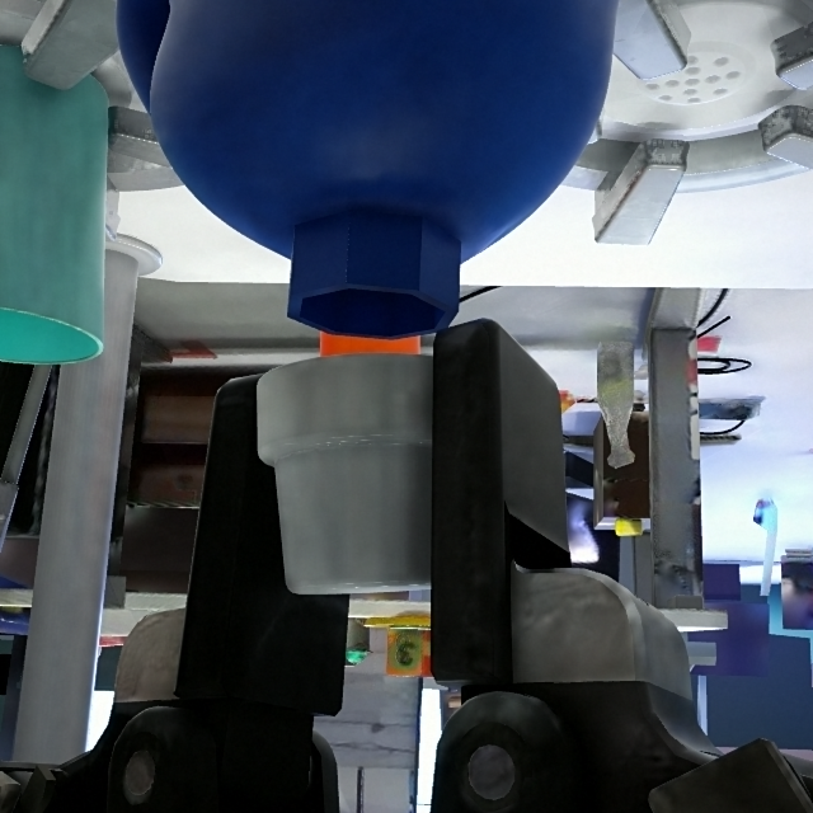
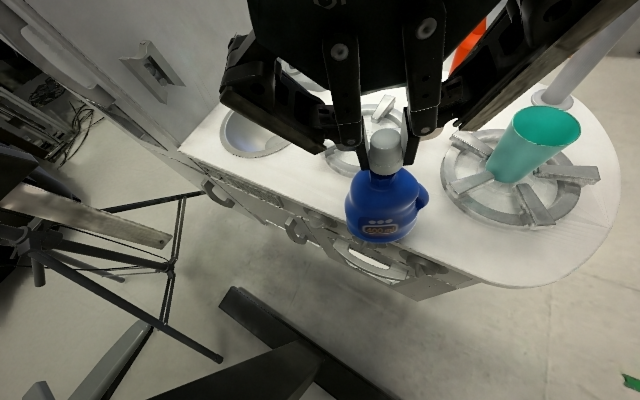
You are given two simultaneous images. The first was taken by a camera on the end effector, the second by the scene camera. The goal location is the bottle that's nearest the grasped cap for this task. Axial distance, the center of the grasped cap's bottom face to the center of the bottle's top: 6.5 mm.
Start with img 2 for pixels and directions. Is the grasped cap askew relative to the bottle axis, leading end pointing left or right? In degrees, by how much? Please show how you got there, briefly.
Leading end at (385, 161)
20 mm back along its center line: (385, 142)
If it were straight, that would be at (387, 143)
The difference has a component of 1.9 px left
At about 1.59 px/mm, that's 1.9 / 1.59 = 1.2 mm
Its tail end leans asin(1.2 / 20) = 3° that way, so its leading end points right
Final answer: 3 degrees right

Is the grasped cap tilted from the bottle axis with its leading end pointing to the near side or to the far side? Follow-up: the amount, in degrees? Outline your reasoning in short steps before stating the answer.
If it were straight, the grasped cap would be seen about 37° from end-on
It's seen about 40° from end-on
Its tail end leans 40 - 37 = 3° to the far side, so its leading end points to the near side
Final answer: 3 degrees to the near side

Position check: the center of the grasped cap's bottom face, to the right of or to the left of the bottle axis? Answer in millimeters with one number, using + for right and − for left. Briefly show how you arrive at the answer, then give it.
Leading end at (385, 161), bottle at (382, 170)
Gap along the axis ≈ 6.5 mm
Pushed straight on, it lands at (384, 167)
Its miss has a component of 2.2 px right
Scale that way ≈ 1.37 px/mm
Offset = 2.2 / 1.37 = 1.6 mm
Final answer: 1.6

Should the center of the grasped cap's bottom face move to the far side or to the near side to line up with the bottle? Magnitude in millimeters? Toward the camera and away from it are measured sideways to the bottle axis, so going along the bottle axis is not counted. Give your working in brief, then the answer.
Img 2: leading end at (385, 161), bottle at (382, 170)
Img 1: leading end at (367, 379), bottle at (371, 314)
Let g be the gap along the axis, d the offset away from img 2's camera, and s the offset to the right in img 2
s ≈ 1.6 mm
In img 2 it looks 6.5 mm out along the axis: 0.57 g + 0.82 d - 0.01 s = 6.5
In img 1 it looks 7.4 mm out along the axis: 0.95 g + 0.29 d + 0.13 s = 7.4
Solving: g = 6.5 mm, d = 3.4 mm
Final answer: 3.4 mm to the near side
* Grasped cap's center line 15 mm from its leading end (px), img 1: (371, 510)
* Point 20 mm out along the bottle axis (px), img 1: (363, 492)
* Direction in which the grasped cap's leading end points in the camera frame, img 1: [-0.04, -0.98, 0.20]
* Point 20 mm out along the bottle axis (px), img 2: (383, 153)
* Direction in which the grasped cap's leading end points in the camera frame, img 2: [0.24, 0.51, 0.83]
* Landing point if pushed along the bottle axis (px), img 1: (370, 325)
